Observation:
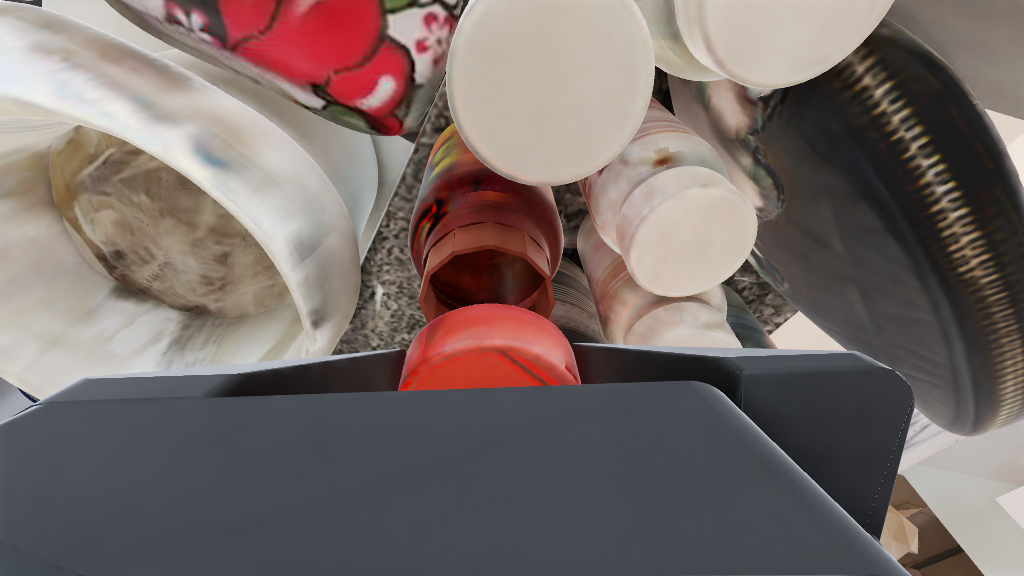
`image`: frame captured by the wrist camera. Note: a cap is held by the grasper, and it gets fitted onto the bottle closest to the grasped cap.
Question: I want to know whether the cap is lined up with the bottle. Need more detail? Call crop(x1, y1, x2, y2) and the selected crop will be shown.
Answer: crop(380, 150, 650, 420)
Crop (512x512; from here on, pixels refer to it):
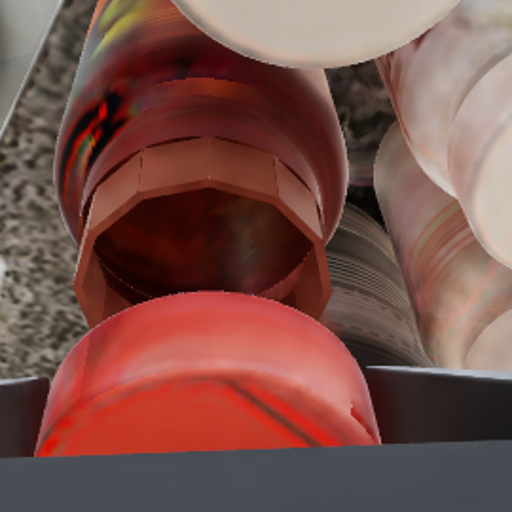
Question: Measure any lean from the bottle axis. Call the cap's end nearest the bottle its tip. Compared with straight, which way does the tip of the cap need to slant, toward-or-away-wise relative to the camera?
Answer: Toward the camera
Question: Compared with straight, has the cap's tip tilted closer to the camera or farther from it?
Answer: Farther from the camera.
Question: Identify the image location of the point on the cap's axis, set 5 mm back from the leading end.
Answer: [210, 443]
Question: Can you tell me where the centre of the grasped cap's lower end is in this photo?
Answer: [210, 418]
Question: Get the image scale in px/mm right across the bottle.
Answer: 6.3
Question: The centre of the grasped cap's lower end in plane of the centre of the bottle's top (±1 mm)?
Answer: no
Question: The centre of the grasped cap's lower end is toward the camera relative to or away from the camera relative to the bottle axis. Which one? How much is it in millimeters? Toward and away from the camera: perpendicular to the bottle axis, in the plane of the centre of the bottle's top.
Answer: away, 8.1 mm
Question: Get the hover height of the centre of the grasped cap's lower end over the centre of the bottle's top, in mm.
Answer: 19.9 mm
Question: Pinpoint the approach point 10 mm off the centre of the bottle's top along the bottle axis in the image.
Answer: [204, 332]
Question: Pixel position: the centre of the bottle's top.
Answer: [204, 290]
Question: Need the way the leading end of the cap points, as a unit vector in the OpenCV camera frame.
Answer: [-0.05, -0.55, 0.83]
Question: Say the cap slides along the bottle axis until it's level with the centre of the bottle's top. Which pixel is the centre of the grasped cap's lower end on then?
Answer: [209, 328]
